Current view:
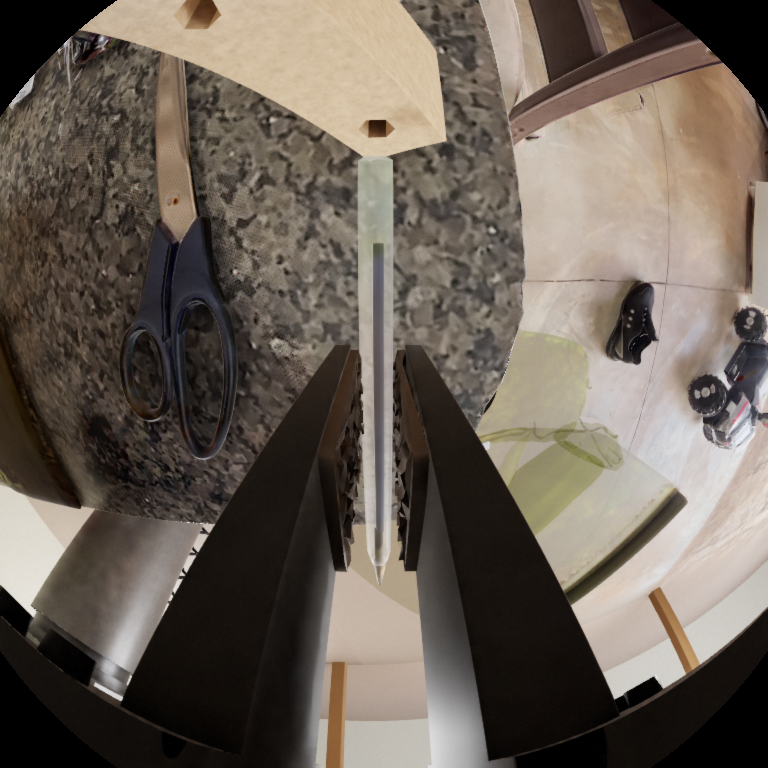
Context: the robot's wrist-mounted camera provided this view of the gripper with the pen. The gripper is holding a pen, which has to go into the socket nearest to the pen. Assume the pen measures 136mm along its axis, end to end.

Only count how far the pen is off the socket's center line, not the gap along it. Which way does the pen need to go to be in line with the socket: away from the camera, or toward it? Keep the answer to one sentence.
It needs to go away from the camera.
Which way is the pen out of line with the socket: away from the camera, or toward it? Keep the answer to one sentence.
It is out of line toward the camera.
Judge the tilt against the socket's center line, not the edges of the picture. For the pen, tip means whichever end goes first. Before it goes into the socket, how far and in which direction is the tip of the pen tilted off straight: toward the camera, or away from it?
11° toward the camera
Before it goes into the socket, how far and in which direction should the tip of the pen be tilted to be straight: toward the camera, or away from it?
11° away from the camera
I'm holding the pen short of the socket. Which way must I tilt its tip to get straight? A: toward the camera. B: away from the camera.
B
